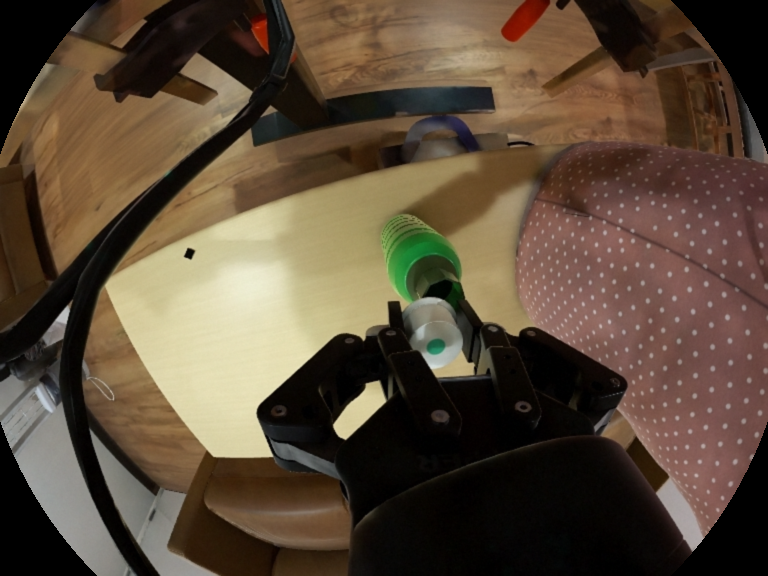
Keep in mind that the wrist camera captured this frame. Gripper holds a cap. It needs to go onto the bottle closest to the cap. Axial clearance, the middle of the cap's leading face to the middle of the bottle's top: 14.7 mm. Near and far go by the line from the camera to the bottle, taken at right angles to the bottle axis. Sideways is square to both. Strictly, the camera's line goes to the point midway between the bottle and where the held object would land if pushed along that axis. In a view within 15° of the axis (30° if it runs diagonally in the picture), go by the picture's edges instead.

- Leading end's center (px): (427, 324)
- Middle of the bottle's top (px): (443, 299)
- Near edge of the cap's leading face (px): (414, 300)
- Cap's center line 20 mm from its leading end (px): (434, 343)
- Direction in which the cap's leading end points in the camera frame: [-0.06, -0.38, 0.92]
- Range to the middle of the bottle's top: 17.8 cm
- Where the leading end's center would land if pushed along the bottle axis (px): (422, 313)
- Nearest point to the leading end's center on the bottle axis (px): (449, 309)
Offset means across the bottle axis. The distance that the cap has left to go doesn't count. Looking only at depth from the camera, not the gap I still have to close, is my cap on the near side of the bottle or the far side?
It's on the far side.
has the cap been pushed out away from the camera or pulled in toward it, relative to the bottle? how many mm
pushed out away from the camera, 2.1 mm
